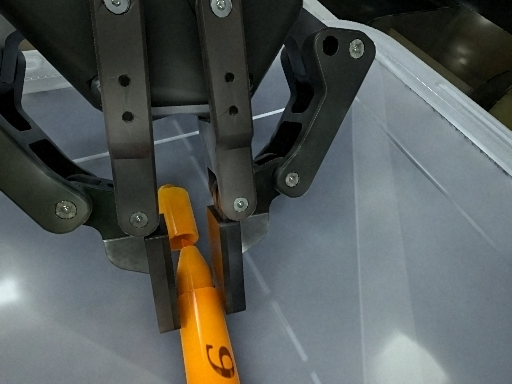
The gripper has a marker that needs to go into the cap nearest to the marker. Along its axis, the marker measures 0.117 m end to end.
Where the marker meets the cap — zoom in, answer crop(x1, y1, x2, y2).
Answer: crop(120, 210, 220, 310)
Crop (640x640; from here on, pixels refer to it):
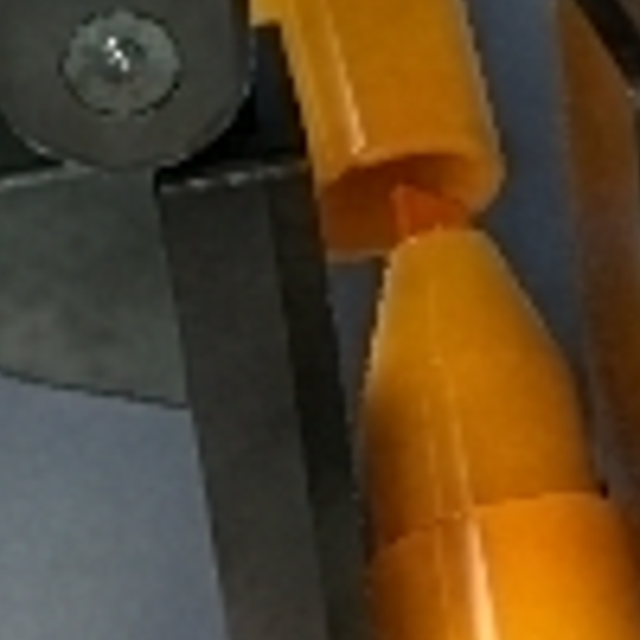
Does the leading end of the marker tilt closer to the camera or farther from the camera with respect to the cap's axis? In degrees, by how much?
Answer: Farther, 2°
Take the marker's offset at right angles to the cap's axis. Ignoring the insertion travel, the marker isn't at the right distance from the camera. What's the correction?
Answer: Move it farther from the camera.
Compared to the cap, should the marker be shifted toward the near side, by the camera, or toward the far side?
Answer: Toward the far side, 3 mm.
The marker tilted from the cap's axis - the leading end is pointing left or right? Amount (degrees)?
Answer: Right, 5°
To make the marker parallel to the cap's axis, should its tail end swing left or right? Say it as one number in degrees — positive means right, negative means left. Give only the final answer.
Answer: 5
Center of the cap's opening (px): (394, 203)
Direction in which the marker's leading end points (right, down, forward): [-0.29, -0.78, 0.55]
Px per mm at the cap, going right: 14.7
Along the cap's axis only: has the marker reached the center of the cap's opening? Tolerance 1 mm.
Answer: Yes
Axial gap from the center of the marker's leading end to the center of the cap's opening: 1 mm
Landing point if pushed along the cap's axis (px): (417, 179)
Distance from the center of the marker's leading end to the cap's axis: 3 mm
